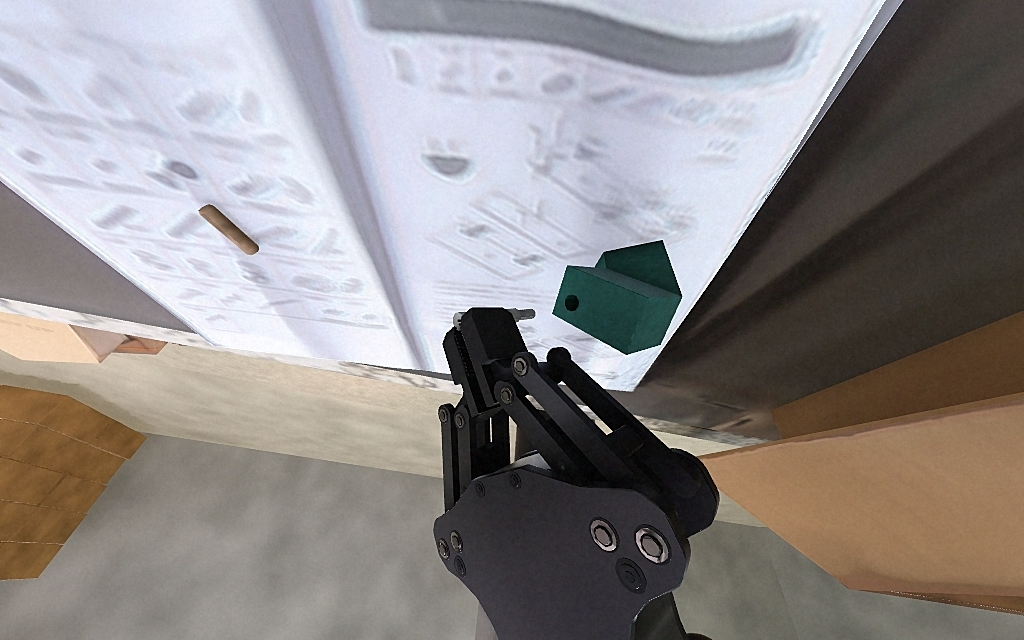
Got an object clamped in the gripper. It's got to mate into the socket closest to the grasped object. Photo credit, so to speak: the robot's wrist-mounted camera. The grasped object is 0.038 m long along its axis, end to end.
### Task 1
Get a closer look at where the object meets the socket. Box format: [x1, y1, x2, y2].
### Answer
[490, 260, 610, 380]
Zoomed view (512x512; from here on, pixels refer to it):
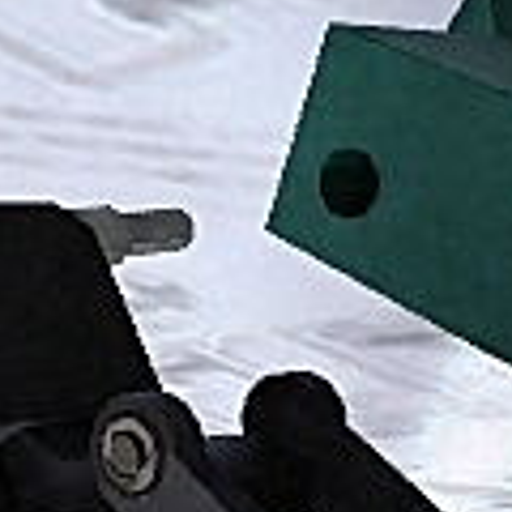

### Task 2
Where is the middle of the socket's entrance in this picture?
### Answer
(348,182)

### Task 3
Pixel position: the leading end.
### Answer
(178,229)

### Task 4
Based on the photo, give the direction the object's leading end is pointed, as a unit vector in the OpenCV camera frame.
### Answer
[0.70, -0.08, 0.71]

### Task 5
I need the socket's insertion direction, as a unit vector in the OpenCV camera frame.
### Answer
[0.73, -0.07, 0.68]

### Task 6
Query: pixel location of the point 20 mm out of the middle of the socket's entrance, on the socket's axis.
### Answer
(221,188)

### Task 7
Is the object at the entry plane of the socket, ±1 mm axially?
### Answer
No

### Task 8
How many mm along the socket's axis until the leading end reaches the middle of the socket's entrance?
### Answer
17.4 mm

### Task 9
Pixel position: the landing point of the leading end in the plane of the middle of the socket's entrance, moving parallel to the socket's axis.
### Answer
(288,221)

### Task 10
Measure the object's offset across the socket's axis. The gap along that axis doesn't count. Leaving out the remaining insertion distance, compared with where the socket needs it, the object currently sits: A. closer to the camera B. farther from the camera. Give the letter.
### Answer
B

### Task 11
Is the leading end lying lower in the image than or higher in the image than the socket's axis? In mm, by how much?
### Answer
3.7 mm lower

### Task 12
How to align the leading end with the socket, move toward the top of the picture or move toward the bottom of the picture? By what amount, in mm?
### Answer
3.7 mm up

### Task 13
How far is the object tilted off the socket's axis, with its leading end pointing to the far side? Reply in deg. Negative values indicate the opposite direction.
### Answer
1.8

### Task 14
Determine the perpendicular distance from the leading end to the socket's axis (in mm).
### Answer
9.0
